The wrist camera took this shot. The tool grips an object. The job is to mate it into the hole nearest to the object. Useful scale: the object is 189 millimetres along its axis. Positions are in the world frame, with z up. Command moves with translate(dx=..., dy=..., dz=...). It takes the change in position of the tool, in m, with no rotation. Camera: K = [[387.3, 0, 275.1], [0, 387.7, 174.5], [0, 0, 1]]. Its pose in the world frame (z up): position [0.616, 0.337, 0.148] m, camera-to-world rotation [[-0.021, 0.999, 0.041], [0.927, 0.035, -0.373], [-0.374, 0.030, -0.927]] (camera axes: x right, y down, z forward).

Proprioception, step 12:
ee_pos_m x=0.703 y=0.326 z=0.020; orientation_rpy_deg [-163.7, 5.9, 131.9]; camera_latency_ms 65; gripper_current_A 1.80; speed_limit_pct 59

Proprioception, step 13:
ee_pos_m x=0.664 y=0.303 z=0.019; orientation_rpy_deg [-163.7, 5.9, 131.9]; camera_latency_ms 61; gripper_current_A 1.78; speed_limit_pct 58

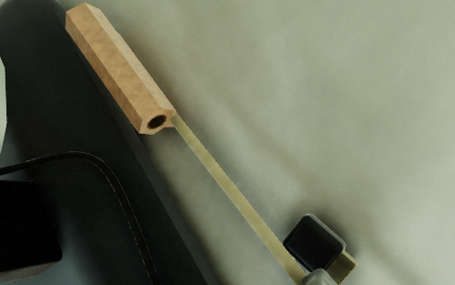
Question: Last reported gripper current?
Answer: 1.78 A
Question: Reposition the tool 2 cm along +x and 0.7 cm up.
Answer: translate(dx=0.020, dy=0.000, dz=0.007)
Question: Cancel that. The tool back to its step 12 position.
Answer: translate(dx=0.039, dy=0.023, dz=0.001)
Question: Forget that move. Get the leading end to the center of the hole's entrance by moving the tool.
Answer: translate(dx=0.002, dy=-0.003, dz=0.007)
